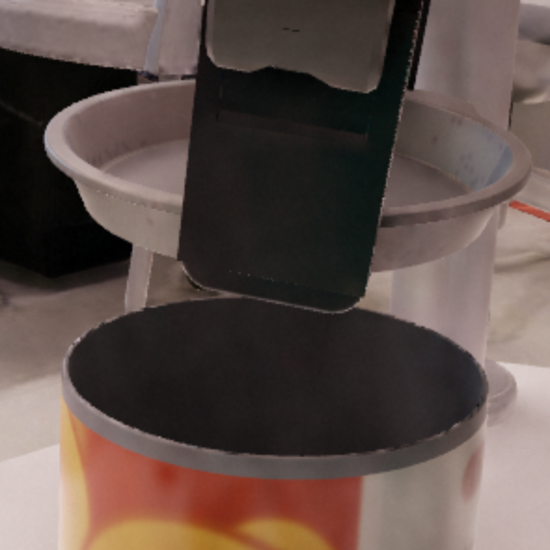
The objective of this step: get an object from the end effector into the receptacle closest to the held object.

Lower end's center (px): (284, 198)
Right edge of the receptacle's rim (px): (482, 375)
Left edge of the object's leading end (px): (82, 186)
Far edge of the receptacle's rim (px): (279, 297)
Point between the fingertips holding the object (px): (309, 227)
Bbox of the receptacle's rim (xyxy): [68, 297, 480, 455]
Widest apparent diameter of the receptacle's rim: 412 px
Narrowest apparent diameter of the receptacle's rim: 157 px
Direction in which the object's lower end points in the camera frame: [-0.05, 0.91, 0.41]
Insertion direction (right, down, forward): [-0.05, 0.94, 0.33]
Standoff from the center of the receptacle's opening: 25 mm
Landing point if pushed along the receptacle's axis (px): (275, 365)

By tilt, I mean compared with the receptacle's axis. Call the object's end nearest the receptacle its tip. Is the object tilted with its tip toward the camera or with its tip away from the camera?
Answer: It's tilted 5.0° with its tip away from the camera.

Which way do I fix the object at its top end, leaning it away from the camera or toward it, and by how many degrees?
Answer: Away from the camera, 5.0°

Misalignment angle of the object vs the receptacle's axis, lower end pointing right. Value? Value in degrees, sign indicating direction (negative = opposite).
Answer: -0.5
